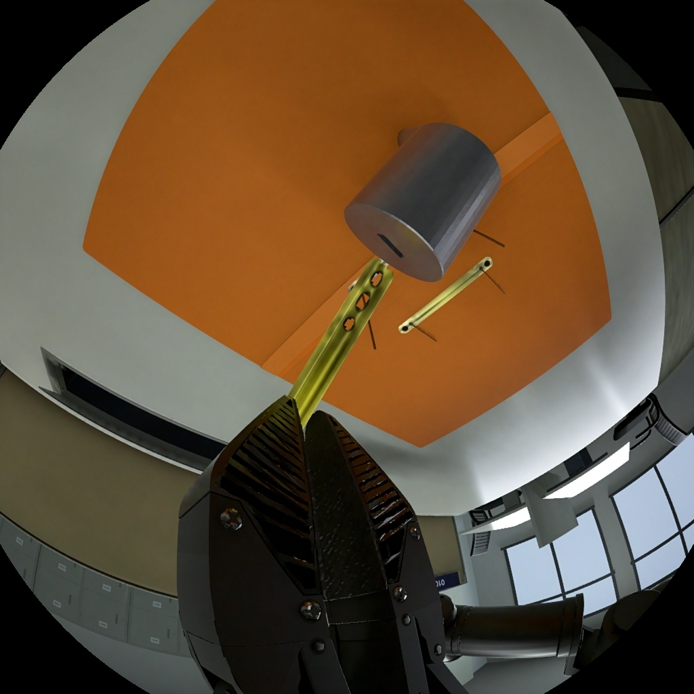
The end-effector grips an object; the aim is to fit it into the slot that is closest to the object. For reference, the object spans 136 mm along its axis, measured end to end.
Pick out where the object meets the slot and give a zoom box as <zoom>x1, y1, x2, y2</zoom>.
<zoom>280, 210, 460, 390</zoom>
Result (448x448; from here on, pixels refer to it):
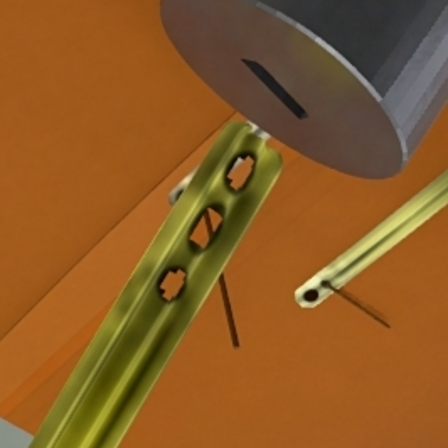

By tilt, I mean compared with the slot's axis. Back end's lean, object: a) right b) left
a

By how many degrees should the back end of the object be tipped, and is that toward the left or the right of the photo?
4°, toward the left.

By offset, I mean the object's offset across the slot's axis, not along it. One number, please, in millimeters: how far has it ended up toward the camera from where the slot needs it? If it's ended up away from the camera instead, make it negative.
+4.7 mm

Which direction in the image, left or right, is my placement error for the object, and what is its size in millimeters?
Right, 3.0 mm

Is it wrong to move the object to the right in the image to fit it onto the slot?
Yes

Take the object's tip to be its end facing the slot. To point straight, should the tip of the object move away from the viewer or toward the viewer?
toward
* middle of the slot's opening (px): (277, 89)
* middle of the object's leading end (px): (262, 139)
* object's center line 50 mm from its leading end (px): (102, 403)
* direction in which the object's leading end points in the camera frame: [0.51, -0.85, 0.07]
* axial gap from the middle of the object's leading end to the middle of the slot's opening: 10.5 mm
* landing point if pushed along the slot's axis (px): (297, 92)
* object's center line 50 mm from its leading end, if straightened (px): (84, 387)
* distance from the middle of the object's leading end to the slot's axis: 5.6 mm
